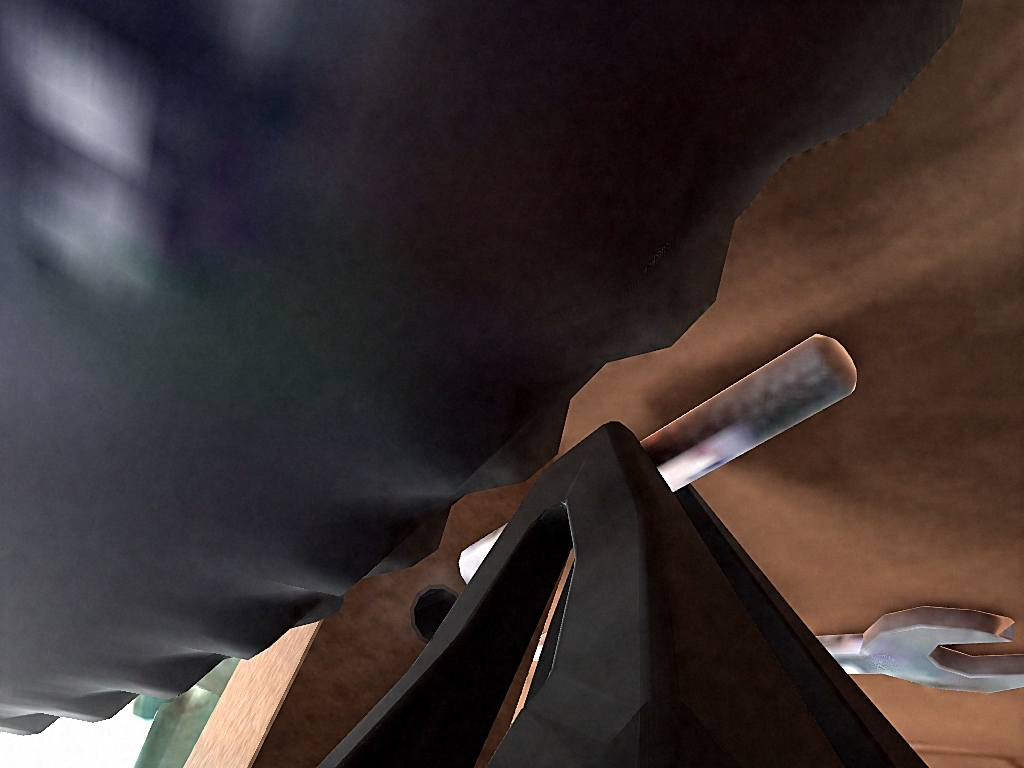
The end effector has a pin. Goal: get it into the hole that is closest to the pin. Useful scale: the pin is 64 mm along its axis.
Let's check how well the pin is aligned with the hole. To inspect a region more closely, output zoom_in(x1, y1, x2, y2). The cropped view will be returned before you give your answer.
zoom_in(350, 490, 560, 700)
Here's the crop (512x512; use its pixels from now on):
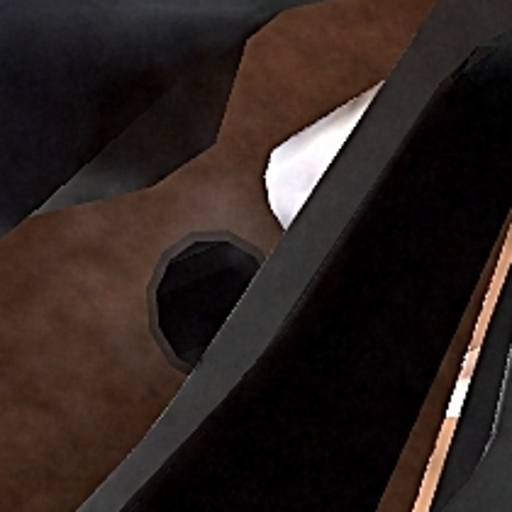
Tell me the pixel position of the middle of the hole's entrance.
(216, 306)
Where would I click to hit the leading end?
(304, 200)
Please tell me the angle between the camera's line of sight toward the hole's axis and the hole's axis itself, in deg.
27
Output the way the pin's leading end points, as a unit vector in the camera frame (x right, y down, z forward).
[-0.64, 0.48, 0.61]
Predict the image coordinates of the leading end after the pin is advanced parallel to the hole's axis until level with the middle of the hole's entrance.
(263, 218)
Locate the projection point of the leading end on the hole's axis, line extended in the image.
(257, 291)
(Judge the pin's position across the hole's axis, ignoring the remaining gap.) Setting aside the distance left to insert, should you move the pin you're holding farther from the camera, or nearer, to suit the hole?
Nearer
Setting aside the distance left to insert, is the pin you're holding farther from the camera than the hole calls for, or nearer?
Farther
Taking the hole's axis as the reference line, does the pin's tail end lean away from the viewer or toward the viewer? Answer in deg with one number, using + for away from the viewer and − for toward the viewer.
14
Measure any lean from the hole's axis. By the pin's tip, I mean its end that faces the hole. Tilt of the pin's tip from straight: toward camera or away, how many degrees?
Toward, 14°
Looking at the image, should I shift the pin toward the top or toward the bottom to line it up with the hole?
Shift it toward the bottom of the image.
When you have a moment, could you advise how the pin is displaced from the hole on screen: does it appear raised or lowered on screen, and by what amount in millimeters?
Raised, 4 mm
